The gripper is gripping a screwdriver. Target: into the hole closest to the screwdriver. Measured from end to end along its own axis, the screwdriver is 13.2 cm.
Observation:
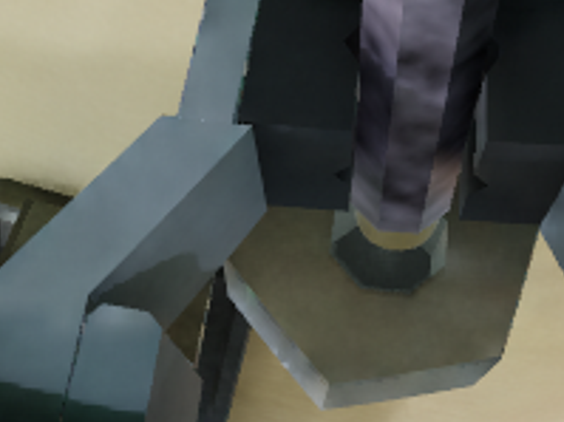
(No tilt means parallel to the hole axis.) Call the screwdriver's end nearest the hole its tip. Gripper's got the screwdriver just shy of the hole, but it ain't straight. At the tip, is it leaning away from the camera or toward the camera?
Toward
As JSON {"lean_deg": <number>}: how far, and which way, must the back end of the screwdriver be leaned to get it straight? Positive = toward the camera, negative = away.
{"lean_deg": 5}
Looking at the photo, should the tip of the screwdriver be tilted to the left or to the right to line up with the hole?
To the left.
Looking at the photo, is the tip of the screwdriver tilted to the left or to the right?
To the right.
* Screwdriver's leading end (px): (396, 216)
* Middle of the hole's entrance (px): (389, 237)
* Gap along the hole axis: 9 mm
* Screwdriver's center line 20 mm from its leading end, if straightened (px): (421, 139)
